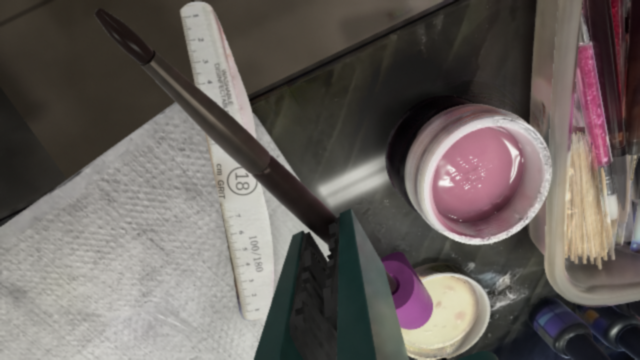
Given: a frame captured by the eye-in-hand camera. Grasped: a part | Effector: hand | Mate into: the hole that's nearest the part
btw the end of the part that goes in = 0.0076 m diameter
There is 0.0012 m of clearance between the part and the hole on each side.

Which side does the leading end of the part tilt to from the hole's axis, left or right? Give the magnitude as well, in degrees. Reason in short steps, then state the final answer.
Leading end at x=390, y=286
50 mm back along its center line: x=347, y=245
If it were straight, that would be at x=348, y=244
The difference has a component of 1.0 px left
At about 2.69 px/mm, that's 1.0 / 2.69 = 0.4 mm
Its rear end leans asin(0.4 / 50) = 0° that way
Answer: 0 degrees

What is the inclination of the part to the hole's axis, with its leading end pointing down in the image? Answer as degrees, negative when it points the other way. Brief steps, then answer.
Leading end at x=390, y=286
50 mm back along its center line: x=347, y=245
If it were straight, that would be at x=348, y=244
The difference has a component of 1.1 px down in the image
At about 2.64 px/mm, that's 1.1 / 2.64 = 0.4 mm
Its rear end leans asin(0.4 / 50) = 0° that way
Answer: 0

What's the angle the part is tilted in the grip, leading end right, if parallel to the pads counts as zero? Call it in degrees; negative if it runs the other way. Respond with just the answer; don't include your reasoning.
0

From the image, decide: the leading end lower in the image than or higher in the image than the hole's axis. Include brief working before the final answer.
Leading end at x=390, y=286, hole at x=388, y=285
Gap along the axis ≈ 1.5 mm
Pushed straight in, it lands at x=391, y=287
Its miss has a component of 3.0 px down in the image
Scale that way ≈ 2.21 px/mm
Offset = 3.0 / 2.21 = 1.4 mm
Answer: Lower

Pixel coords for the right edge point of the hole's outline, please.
x=399, y=283

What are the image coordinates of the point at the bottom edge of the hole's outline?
x=389, y=296

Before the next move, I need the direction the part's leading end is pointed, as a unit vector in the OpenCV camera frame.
[0.43, 0.48, 0.77]

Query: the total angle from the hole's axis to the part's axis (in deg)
1 degree
